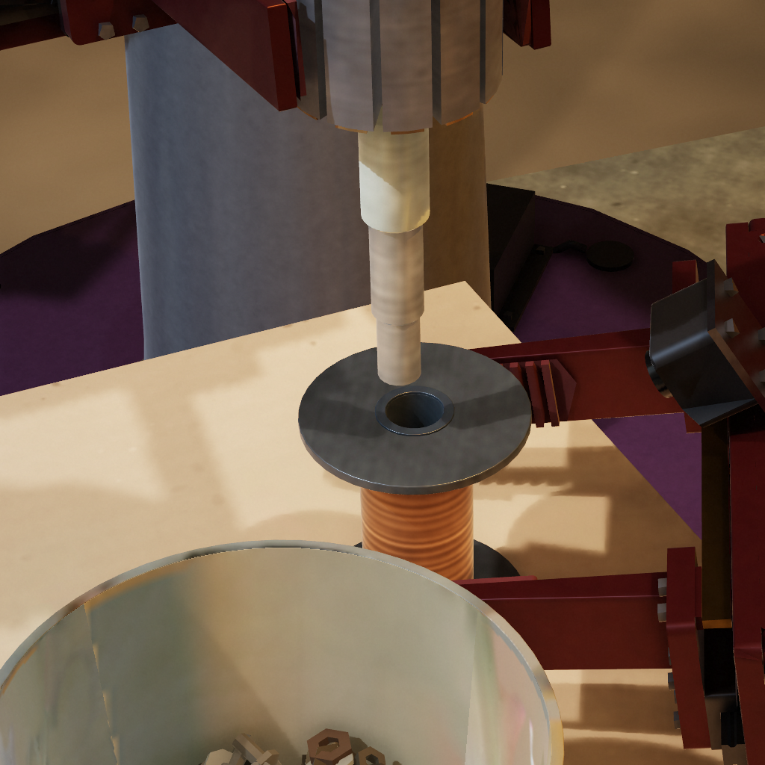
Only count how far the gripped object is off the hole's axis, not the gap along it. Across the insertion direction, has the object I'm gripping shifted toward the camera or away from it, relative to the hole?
It has shifted toward the camera.

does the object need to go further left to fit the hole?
no

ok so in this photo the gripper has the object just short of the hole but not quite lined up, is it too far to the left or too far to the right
too far to the left
